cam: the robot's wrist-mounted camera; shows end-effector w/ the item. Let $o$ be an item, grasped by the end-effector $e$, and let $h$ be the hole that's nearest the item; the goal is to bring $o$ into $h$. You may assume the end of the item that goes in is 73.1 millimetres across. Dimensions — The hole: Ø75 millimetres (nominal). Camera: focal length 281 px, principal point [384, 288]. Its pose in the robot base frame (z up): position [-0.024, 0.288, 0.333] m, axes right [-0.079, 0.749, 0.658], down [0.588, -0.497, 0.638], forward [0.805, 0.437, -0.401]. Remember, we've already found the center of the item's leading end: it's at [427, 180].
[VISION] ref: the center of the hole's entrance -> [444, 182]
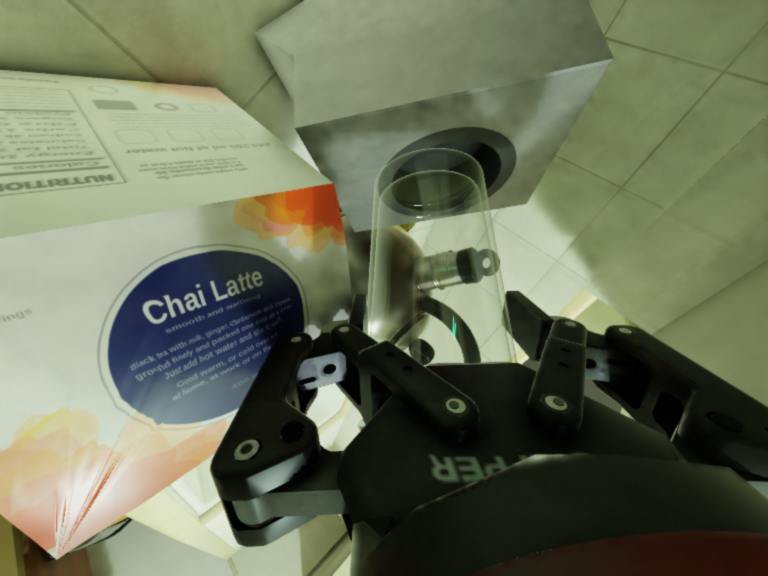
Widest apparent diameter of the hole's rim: 113 px
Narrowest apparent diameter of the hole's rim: 65 px
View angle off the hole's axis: 56 degrees
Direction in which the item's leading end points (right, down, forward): [-0.02, -0.98, 0.19]
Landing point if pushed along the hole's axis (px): [425, 171]
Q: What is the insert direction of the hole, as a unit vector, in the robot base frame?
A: [-0.33, 0.52, -0.78]
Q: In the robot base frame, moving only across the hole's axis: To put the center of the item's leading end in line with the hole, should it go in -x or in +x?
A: +x
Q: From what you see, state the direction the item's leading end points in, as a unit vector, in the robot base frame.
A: [-0.42, 0.55, -0.72]
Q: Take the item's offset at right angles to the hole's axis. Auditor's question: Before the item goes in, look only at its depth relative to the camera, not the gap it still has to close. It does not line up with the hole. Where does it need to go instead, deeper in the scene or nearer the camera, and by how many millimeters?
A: Deeper in the scene, 16.3 mm
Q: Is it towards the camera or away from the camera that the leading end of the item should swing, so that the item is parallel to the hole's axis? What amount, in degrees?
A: 4 degrees away
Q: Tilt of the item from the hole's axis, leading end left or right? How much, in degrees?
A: 5 degrees right
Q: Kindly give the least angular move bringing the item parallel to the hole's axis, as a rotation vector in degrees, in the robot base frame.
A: [-3, -5, -2]
